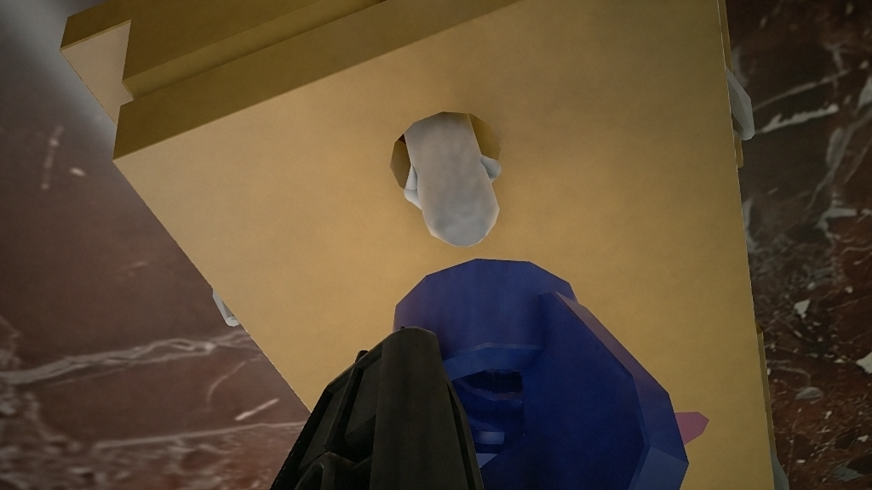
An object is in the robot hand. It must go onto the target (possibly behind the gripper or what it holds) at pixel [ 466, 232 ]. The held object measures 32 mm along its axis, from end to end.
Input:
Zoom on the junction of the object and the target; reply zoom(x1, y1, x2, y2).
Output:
zoom(280, 120, 650, 490)
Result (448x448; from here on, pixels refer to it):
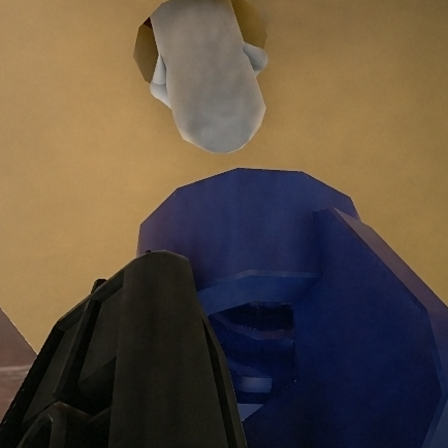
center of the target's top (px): [226, 135]
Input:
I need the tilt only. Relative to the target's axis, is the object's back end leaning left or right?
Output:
left
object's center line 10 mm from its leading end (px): [260, 333]
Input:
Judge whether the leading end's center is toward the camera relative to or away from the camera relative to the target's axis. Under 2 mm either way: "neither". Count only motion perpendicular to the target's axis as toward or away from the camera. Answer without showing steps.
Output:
away
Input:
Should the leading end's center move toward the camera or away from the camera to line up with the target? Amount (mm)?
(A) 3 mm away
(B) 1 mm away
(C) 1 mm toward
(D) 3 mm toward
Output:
D
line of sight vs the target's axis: 44°
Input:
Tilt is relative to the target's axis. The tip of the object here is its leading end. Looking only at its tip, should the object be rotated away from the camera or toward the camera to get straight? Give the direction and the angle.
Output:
Toward the camera, 2°
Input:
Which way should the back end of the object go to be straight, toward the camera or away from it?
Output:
Away from the camera, by 2°.
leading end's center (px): [250, 247]
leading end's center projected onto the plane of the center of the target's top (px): [225, 157]
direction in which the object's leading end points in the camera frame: [-0.04, -0.68, 0.73]
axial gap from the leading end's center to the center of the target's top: 12 mm
